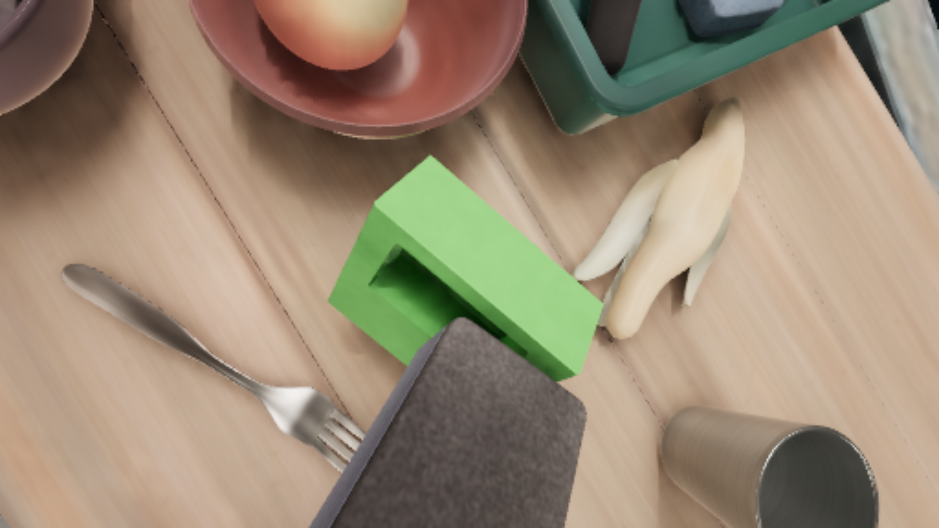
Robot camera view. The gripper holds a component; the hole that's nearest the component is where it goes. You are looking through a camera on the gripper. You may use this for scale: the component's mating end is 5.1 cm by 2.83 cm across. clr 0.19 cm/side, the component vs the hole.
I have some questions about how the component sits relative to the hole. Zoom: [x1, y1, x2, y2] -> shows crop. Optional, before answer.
[280, 28, 780, 528]
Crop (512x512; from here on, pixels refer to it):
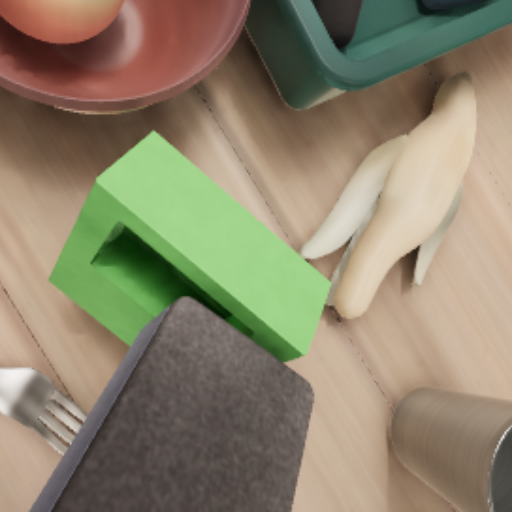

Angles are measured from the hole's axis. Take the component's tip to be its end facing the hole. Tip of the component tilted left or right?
Left

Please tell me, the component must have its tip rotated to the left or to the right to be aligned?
To the right.

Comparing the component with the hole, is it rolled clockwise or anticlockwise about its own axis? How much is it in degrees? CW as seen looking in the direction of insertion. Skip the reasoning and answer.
0.0 degrees

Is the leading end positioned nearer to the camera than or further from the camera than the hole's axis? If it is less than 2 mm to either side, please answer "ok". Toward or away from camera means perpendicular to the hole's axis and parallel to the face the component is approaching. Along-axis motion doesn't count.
ok

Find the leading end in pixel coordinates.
(228, 351)

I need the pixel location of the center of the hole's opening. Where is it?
(166, 296)

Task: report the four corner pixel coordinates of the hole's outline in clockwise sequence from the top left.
(118, 219), (256, 333), (205, 358), (89, 263)

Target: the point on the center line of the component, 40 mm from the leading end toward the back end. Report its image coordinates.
(176, 480)

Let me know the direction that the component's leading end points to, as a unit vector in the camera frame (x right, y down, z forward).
[0.39, -0.64, 0.66]

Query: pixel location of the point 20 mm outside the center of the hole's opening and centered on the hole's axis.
(133, 342)

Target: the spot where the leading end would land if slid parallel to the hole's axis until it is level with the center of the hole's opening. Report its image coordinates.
(234, 339)

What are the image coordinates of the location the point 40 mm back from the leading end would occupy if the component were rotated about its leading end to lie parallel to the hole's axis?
(165, 474)

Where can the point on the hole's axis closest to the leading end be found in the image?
(159, 306)

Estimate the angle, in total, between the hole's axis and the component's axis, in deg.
4.2 degrees
